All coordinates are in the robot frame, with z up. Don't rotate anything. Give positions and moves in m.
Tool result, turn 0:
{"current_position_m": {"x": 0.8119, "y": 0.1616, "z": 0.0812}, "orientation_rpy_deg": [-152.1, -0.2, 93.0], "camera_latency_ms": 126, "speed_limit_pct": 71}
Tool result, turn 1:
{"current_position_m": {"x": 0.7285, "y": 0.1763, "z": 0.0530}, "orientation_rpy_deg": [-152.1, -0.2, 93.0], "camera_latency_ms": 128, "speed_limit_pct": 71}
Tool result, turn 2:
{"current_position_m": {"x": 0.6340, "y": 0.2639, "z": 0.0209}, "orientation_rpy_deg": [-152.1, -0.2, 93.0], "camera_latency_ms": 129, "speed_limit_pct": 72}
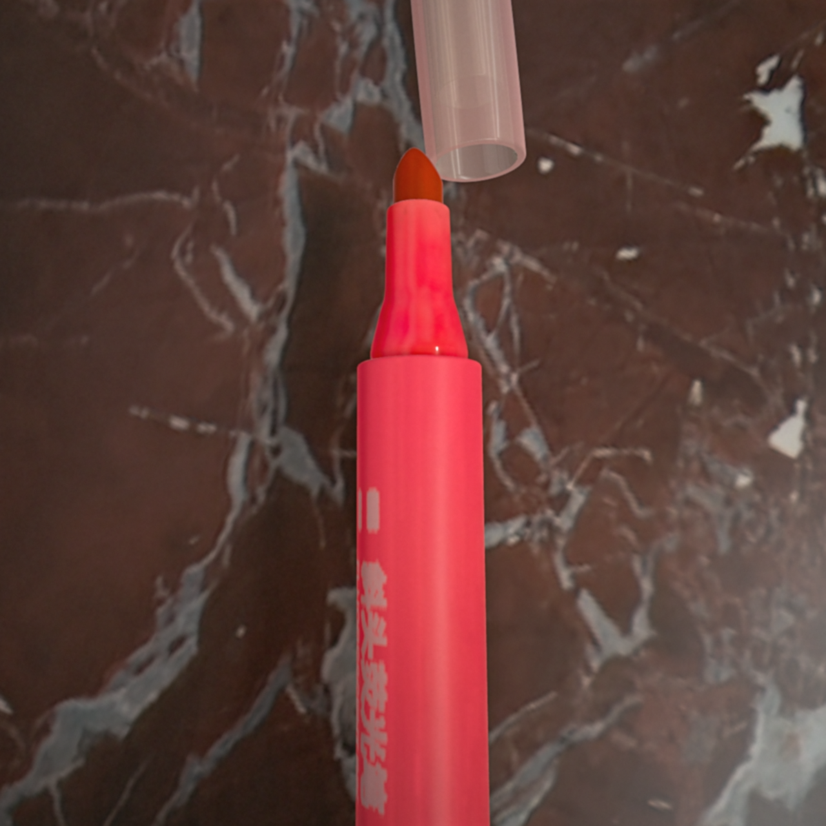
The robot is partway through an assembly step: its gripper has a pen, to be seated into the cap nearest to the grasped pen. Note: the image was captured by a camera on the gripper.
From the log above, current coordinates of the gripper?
{"x": 0.6340, "y": 0.2639, "z": 0.0209}
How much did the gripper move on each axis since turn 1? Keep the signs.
{"x": -0.0945, "y": 0.0876, "z": -0.0321}
